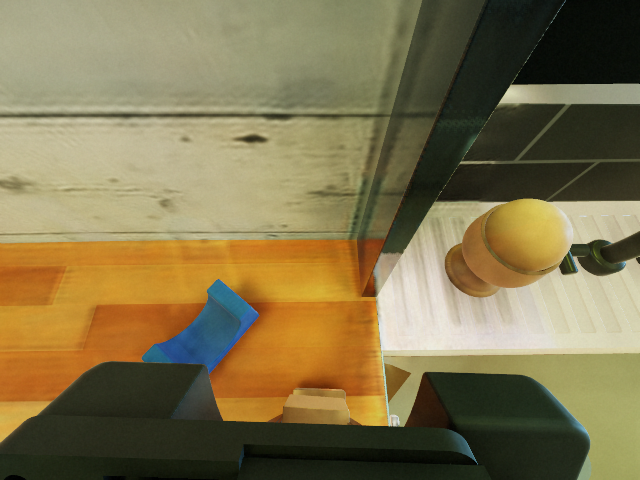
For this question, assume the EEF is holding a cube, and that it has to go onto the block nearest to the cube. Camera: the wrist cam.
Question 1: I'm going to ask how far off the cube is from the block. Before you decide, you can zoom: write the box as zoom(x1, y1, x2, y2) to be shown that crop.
zoom(230, 340, 370, 480)
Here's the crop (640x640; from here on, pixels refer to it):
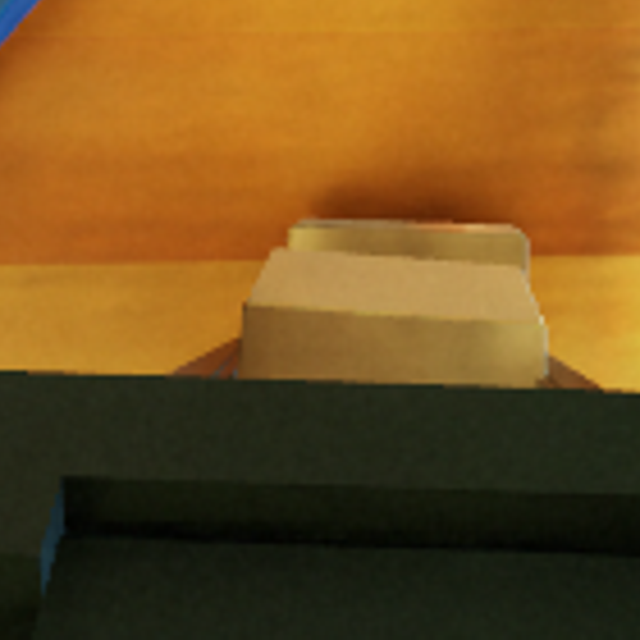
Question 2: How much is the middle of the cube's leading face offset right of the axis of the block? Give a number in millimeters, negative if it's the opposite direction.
-1.9
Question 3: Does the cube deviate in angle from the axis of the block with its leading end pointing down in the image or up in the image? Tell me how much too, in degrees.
Unclear from this view: somewhere between 13° up and 16° down. A closer look or another angle would help.
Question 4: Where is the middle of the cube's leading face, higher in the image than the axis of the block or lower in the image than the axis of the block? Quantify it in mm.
lower, 2.2 mm
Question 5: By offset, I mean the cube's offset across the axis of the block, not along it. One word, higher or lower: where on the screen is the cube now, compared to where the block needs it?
lower
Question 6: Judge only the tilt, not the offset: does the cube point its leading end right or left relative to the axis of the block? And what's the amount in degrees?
Unclear from this view: somewhere between 12° left and 16° right. I'd look again from closer, or from another side.
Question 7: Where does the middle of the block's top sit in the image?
[404, 362]
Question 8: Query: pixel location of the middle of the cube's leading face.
[387, 399]
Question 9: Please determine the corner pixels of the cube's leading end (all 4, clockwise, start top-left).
[271, 246], [522, 265], [511, 563], [244, 542]
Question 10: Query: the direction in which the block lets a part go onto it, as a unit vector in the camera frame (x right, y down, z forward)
[0.00, 0.42, 0.91]
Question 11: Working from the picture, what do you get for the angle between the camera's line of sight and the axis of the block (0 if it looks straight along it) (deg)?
8°
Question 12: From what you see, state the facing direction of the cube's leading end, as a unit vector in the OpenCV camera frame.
[-0.01, 0.33, 0.94]
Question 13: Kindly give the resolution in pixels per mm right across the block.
8.1
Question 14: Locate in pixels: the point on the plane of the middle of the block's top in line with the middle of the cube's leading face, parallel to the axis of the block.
[388, 383]
